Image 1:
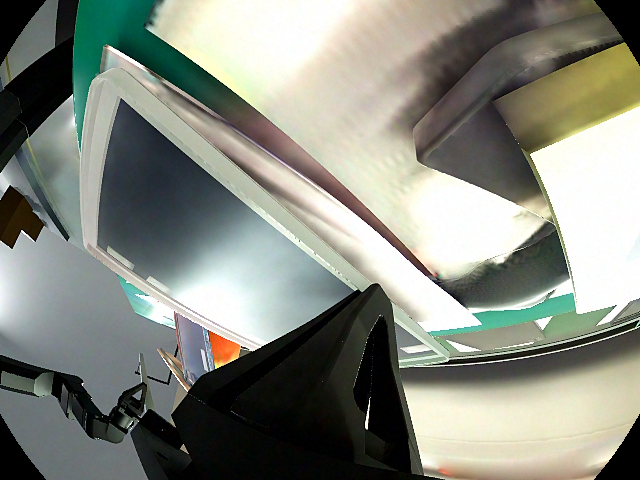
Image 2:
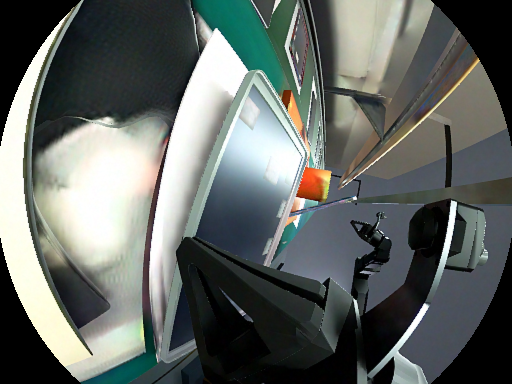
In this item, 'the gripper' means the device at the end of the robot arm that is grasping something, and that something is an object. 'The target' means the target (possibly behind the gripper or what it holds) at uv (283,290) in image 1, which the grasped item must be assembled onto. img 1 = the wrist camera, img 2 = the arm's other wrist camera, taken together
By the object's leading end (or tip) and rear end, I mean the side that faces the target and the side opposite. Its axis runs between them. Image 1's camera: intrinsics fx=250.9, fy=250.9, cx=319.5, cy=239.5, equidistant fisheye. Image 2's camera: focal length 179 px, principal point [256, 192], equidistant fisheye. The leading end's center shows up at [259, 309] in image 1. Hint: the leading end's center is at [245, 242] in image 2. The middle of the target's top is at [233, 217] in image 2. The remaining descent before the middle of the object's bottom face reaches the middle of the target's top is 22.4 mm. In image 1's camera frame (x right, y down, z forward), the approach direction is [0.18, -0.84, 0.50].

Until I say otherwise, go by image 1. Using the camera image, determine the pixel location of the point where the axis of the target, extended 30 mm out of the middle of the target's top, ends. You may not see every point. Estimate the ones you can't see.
[274, 328]
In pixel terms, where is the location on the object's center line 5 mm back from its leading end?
[257, 316]
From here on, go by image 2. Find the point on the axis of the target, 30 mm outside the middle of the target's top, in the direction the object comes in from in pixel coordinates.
[259, 224]
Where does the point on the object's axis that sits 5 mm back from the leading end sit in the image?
[249, 244]
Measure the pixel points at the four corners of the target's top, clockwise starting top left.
[214, 25], [282, 125], [246, 290], [158, 365]
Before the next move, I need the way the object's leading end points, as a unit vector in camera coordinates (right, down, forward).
[-0.83, -0.29, 0.47]
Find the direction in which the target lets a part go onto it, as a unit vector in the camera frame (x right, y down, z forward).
[-0.91, -0.20, 0.37]
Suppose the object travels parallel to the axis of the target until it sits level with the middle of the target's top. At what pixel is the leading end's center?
[225, 235]
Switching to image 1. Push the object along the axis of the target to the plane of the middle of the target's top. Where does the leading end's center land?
[268, 278]
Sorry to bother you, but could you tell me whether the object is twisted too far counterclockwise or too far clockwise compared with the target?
Clockwise
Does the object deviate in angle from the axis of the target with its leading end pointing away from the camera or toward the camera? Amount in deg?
Away, 9°
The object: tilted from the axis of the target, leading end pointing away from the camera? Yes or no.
Yes
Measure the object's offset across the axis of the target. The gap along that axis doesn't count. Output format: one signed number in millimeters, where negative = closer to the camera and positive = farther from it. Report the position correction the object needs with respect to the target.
17.4
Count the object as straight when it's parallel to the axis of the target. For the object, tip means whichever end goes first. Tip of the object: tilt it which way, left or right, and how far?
2° to the left
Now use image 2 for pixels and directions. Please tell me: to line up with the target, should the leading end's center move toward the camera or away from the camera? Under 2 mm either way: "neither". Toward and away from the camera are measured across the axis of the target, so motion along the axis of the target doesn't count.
Away
